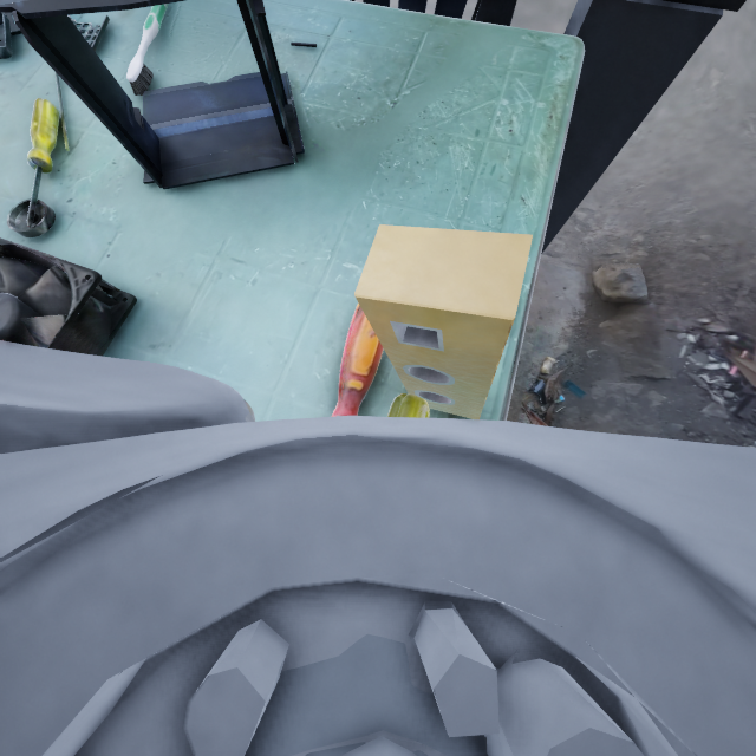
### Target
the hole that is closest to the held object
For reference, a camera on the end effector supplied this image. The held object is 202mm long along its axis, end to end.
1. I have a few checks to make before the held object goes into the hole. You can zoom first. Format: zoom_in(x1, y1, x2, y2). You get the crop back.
zoom_in(340, 320, 460, 440)
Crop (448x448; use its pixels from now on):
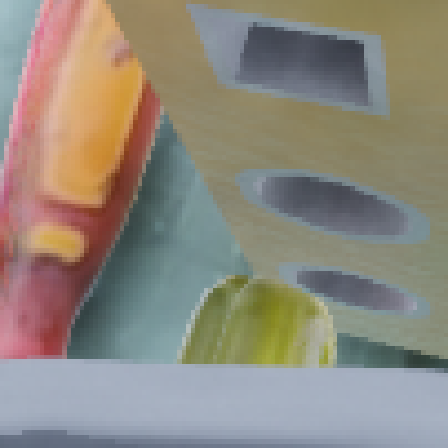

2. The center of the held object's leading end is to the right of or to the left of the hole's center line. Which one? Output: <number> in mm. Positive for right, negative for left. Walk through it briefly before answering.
Leading end at (276,294), hole at (331,207)
Gap along the axis ≈ 14.4 mm
Pushed straight in, it lands at (305,191)
Its miss has a component of 29.5 px left
Scale that way ≈ 7.55 px/mm
Offset = 29.5 / 7.55 = 3.9 mm
Final answer: -3.9

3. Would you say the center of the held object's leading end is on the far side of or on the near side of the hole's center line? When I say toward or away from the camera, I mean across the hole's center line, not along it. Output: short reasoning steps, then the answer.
Leading end at (276,294), hole at (331,207)
Gap along the axis ≈ 14.4 mm
Pushed straight in, it lands at (305,191)
Its miss has a component of 8.4 px to the near side
Scale that way ≈ 2.19 px/mm
Offset = 8.4 / 2.19 = 3.8 mm
Final answer: Near side

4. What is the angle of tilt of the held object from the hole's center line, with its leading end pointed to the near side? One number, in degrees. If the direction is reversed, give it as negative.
-3
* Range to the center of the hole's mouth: 15.9 cm
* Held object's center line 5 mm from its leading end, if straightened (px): (265,330)
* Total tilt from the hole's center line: 3°
